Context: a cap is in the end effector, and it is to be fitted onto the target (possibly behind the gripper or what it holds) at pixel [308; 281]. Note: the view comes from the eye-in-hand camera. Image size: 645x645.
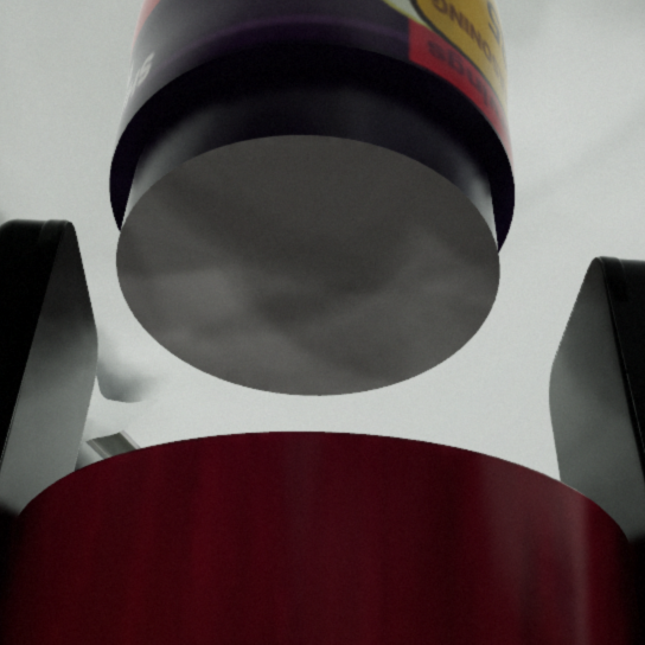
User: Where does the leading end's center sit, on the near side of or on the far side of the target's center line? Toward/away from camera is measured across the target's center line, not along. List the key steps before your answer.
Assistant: Leading end at [321, 567], target at [308, 281]
Gap along the axis ≈ 34.6 mm
Pushed straight on, it lands at [331, 266]
Its miss has a component of 16.8 px to the near side
Scale that way ≈ 6.2 px/mm
Offset = 16.8 / 6.2 = 2.7 mm
So: near side

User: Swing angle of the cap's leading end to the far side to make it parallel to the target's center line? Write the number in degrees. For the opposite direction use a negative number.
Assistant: +7

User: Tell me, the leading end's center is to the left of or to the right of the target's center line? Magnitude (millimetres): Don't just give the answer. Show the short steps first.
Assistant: Leading end at [321, 567], target at [308, 281]
Gap along the axis ≈ 34.6 mm
Pushed straight on, it lands at [331, 266]
Its miss has a component of 22.8 px right
Scale that way ≈ 9.15 px/mm
Offset = 22.8 / 9.15 = 2.5 mm
So: right, 2.5 mm

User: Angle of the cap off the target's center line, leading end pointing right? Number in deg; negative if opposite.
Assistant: 0
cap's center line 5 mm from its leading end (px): [319, 629]
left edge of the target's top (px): [115, 273]
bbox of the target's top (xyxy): [116, 138, 497, 394]
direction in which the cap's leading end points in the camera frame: [0.02, -0.77, 0.64]
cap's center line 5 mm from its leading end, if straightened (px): [319, 626]
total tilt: 7°
